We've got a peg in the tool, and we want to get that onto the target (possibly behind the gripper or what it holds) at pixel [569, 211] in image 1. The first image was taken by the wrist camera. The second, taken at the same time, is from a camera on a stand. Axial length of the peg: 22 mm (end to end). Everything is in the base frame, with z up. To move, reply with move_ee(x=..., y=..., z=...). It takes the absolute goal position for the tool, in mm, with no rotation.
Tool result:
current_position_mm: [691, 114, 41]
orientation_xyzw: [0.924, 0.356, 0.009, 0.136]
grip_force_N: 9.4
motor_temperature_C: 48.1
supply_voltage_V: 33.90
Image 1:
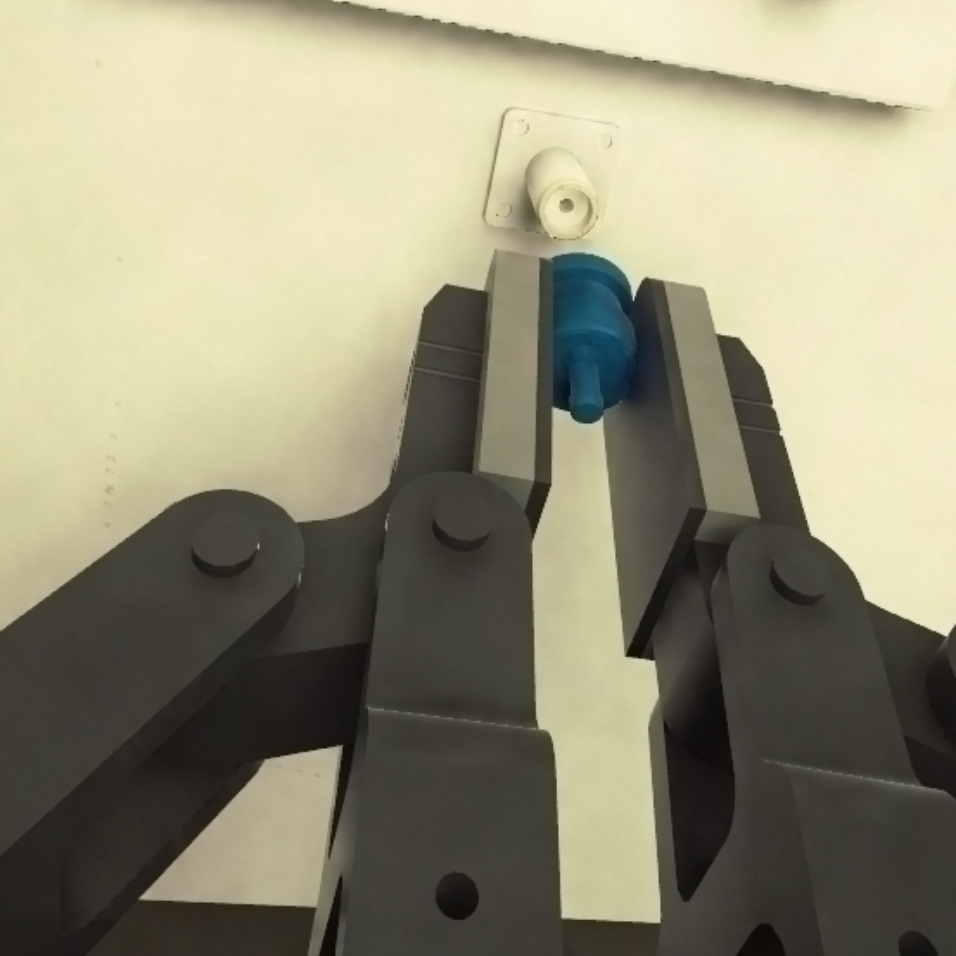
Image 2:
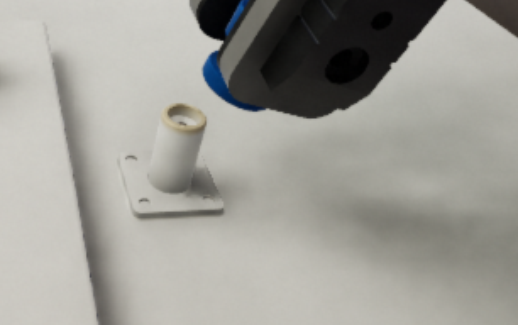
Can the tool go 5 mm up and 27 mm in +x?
move_ee(x=718, y=114, z=46)
